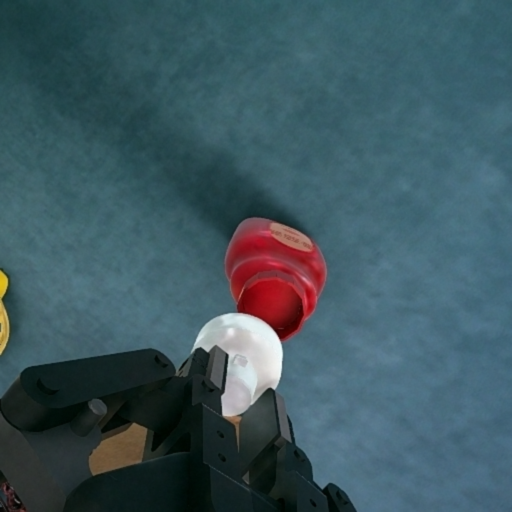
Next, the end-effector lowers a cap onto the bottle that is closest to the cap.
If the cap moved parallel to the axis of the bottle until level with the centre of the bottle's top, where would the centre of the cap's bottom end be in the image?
(242, 333)
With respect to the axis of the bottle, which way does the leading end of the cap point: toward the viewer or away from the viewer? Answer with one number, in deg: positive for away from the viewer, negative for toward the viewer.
-8
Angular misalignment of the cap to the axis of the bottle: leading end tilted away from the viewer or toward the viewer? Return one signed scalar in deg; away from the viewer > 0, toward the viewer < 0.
-8
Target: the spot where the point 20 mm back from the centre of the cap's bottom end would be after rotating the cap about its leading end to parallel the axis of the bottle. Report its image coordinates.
(234, 371)
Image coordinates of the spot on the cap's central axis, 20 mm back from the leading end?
(232, 376)
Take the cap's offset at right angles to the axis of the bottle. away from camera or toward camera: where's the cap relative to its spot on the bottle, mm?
away from camera, 14.9 mm
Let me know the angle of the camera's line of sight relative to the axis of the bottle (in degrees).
21°
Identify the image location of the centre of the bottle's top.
(271, 310)
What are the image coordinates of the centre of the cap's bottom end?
(238, 351)
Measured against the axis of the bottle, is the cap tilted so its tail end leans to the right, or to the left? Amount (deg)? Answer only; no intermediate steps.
left, 1°
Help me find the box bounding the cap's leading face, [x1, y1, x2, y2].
[195, 312, 282, 387]
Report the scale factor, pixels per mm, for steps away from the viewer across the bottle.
1.8
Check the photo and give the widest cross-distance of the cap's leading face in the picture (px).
87 px
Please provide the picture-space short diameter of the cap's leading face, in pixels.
74 px
